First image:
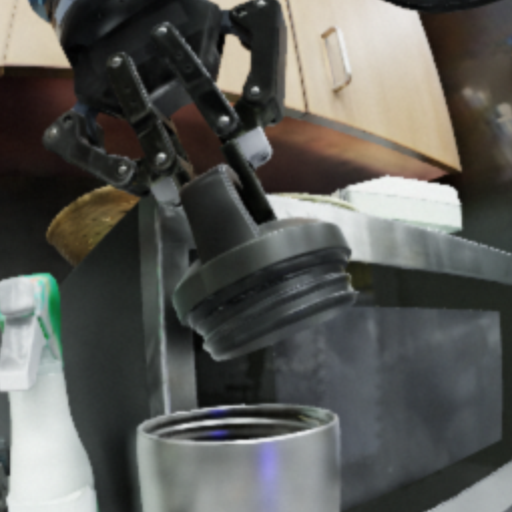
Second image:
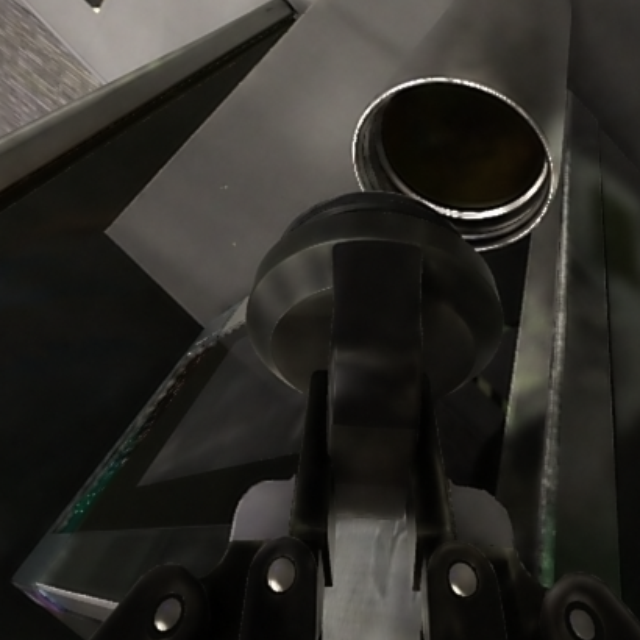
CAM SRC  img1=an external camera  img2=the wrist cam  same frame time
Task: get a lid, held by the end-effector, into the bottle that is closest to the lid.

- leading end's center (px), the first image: (286, 333)
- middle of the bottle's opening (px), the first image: (237, 420)
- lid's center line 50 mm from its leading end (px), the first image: (239, 224)
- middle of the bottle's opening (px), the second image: (445, 172)
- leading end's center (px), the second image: (373, 260)
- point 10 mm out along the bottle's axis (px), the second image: (439, 188)
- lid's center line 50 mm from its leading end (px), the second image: (371, 402)
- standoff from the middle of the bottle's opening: 31.0 mm
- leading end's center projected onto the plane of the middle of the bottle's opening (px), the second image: (400, 207)
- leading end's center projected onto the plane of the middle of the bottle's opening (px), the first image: (290, 410)

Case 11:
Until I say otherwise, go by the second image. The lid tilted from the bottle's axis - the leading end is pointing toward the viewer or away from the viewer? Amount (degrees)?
away, 5.7°

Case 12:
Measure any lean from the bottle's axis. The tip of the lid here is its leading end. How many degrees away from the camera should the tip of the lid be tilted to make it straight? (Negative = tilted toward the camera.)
-5.7°

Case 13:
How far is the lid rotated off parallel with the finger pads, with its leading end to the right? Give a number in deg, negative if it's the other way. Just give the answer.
+1.4

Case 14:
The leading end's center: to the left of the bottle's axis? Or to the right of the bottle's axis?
left

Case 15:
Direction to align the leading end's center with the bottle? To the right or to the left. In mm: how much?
right, 9.9 mm

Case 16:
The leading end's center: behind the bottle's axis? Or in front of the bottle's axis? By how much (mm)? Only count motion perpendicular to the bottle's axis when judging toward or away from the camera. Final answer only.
behind, 24.5 mm

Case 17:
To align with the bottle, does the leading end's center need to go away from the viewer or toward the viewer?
toward

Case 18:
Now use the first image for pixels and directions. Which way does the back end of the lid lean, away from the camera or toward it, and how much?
Away from the camera, 4.5 degrees.

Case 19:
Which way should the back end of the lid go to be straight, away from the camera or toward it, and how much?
Toward the camera, 4.5 degrees.
